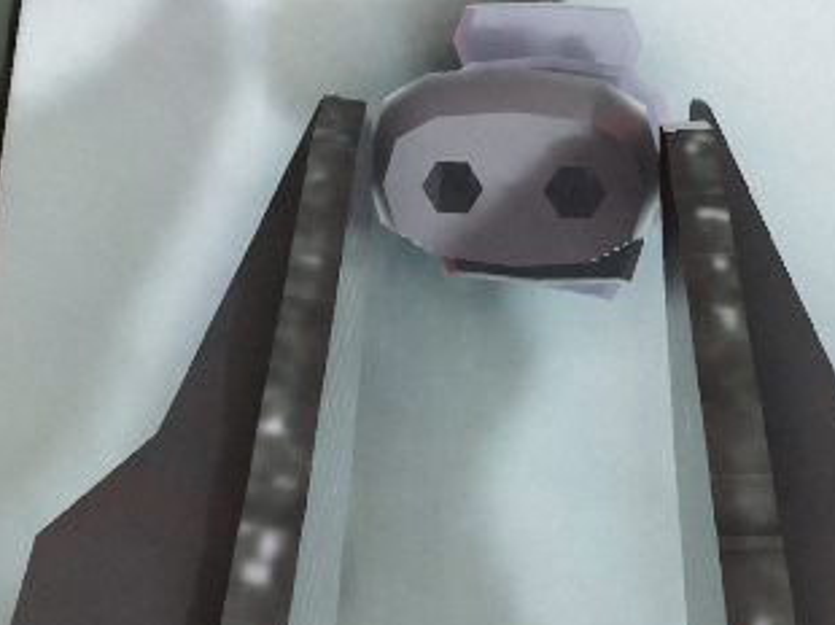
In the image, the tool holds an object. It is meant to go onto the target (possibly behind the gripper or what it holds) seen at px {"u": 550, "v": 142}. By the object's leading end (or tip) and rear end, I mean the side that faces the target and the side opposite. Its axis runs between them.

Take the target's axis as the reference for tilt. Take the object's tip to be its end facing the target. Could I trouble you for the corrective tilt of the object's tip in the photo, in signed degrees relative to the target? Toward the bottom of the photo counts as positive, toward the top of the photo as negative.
+27°

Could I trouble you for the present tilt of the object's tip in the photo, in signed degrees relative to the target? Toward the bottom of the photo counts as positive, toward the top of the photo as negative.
-27°

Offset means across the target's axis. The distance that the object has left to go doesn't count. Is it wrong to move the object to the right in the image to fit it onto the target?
No

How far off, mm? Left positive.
3.0 mm
